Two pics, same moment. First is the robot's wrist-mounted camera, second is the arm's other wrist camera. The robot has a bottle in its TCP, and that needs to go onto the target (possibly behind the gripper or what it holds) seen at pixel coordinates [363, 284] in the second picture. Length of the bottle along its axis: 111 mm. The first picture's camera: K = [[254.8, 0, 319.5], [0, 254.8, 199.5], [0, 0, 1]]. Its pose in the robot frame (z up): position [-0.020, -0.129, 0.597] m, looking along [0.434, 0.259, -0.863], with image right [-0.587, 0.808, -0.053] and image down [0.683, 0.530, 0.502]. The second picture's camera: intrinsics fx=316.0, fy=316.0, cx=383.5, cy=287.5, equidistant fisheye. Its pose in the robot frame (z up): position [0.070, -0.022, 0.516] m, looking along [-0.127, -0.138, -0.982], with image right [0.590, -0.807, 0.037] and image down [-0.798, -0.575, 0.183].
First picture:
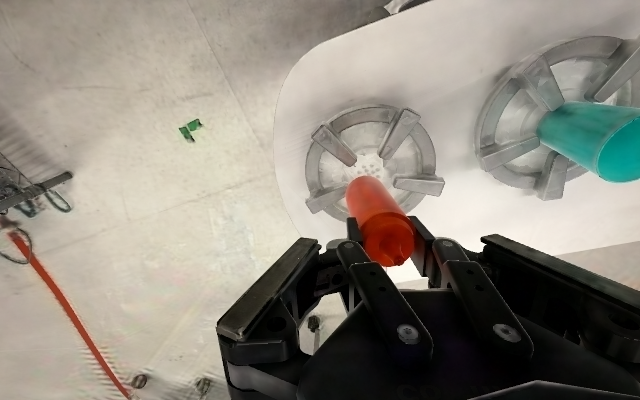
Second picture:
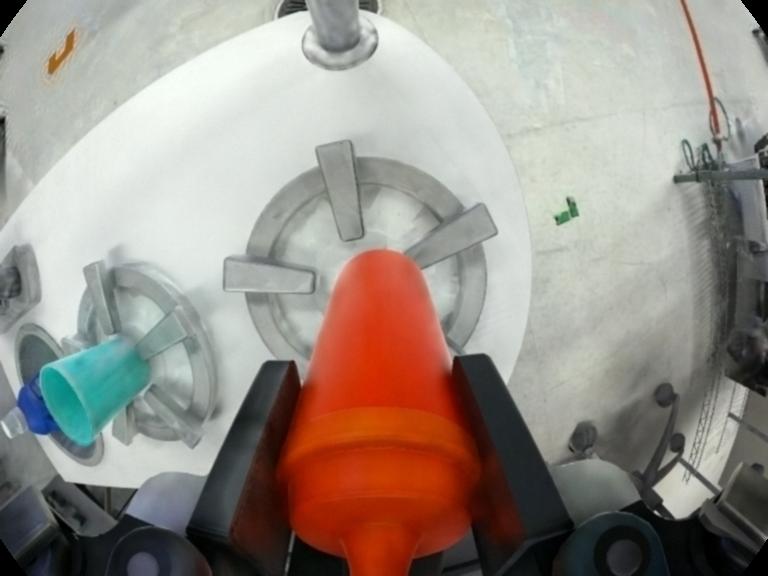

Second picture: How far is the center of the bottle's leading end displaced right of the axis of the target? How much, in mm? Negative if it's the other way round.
7.6
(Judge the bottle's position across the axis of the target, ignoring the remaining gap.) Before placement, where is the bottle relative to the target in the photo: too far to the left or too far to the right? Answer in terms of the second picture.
It's too far to the right.
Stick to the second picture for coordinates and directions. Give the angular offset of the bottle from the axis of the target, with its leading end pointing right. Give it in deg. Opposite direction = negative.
2
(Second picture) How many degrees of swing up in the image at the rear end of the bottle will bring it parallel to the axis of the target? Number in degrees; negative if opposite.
13
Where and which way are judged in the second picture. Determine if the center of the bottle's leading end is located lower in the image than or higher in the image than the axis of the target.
Higher
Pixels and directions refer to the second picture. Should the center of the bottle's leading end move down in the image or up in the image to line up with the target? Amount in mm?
Down, 3.4 mm
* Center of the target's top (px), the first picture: [369, 174]
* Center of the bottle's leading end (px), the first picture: [365, 194]
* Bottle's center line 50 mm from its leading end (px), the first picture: [375, 214]
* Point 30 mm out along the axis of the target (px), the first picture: [373, 188]
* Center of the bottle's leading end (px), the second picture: [381, 292]
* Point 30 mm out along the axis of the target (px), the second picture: [362, 297]
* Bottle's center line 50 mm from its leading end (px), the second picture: [381, 372]
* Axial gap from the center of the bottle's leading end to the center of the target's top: 36.7 mm
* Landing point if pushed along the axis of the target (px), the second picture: [378, 277]
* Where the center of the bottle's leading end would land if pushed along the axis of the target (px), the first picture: [361, 177]
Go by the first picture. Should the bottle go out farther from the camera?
No
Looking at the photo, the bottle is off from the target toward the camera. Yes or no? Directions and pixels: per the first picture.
No
